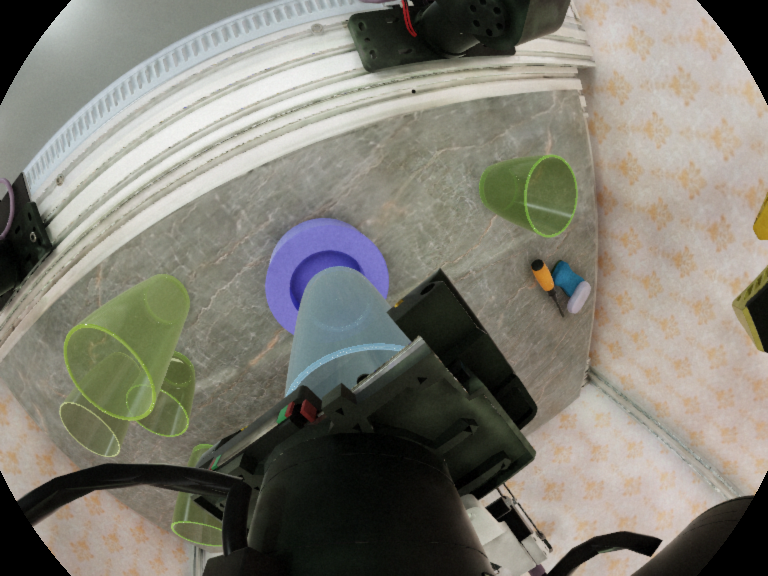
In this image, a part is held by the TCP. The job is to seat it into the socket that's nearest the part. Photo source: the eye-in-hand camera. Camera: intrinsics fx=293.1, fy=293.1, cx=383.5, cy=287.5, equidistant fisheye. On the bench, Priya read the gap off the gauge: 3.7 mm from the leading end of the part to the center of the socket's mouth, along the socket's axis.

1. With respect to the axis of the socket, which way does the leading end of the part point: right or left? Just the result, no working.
right
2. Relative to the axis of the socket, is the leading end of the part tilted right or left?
right
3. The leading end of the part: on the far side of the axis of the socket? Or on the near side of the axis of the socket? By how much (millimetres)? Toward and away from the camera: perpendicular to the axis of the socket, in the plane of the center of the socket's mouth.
12 mm to the far side
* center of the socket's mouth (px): (328, 288)
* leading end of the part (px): (338, 299)
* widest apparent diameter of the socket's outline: 78 px
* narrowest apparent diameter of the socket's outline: 72 px
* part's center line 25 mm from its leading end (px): (341, 312)
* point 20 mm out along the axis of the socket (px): (331, 297)
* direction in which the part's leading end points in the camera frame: [-0.24, -0.37, 0.90]
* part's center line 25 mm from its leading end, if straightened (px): (343, 311)
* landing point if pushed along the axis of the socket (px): (337, 298)
